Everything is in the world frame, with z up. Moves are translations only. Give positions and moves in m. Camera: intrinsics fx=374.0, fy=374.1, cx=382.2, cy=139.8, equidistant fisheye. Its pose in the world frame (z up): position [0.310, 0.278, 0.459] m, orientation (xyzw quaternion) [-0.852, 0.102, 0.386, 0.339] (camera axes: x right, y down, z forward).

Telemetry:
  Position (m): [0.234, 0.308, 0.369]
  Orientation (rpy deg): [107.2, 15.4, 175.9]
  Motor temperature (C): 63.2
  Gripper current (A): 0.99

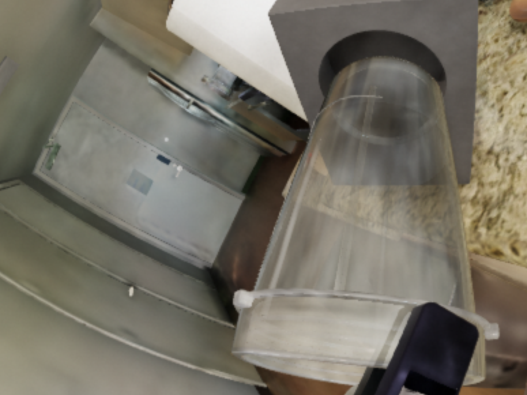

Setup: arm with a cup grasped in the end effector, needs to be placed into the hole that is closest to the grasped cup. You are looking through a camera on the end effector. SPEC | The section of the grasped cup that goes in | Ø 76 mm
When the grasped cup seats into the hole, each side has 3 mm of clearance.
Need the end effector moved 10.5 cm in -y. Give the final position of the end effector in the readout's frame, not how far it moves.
[0.234, 0.203, 0.369]
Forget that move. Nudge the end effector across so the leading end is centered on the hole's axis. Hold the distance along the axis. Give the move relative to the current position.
[0.001, 0.000, 0.005]
